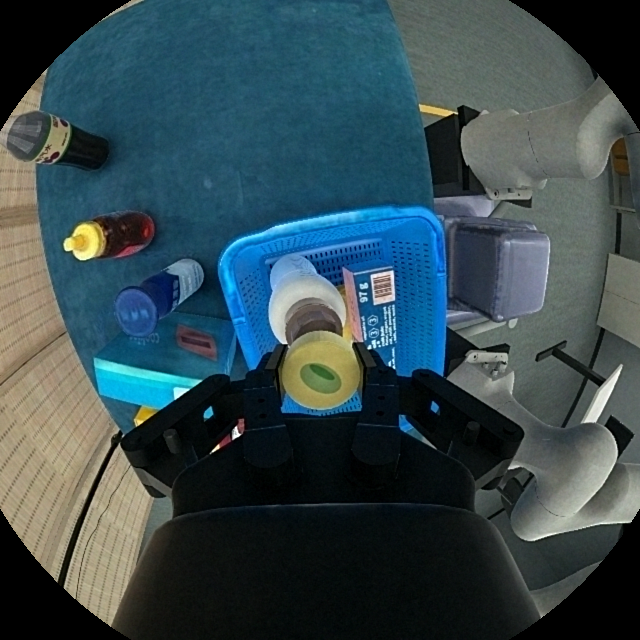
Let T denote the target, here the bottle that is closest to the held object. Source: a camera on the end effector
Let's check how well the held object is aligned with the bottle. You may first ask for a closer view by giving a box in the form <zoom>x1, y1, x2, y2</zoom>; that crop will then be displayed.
<zoom>270, 310, 390, 430</zoom>
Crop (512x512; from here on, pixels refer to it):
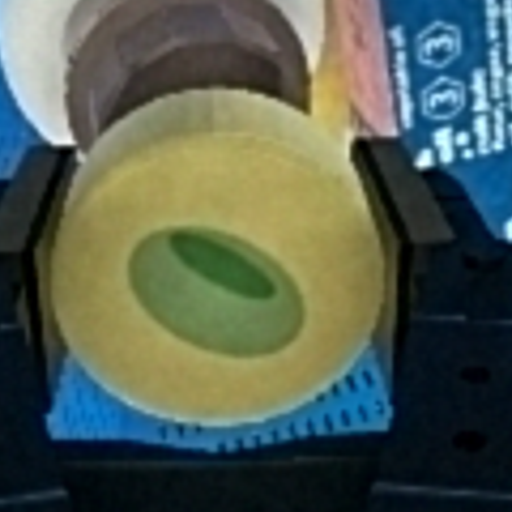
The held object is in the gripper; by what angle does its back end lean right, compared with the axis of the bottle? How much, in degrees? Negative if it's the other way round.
-8
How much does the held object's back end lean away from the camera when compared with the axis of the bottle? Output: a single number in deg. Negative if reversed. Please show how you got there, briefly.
Leading end at (216,228)
10 mm back along its center line: (216,262)
If it were straight, that would be at (230,268)
The difference has a component of 8.9 px toward the camera
At about 6.58 px/mm, that's 8.9 / 6.58 = 1.4 mm
Its back end leans asin(1.4 / 10) = 8° that way, so its leading end points away from the camera
Answer: -8
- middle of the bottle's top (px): (206,136)
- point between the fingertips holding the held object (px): (215,219)
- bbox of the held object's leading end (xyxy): [65, 85, 366, 355]
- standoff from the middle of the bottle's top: 27.3 mm
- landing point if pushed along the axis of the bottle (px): (184,139)
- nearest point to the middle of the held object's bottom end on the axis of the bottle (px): (240,224)
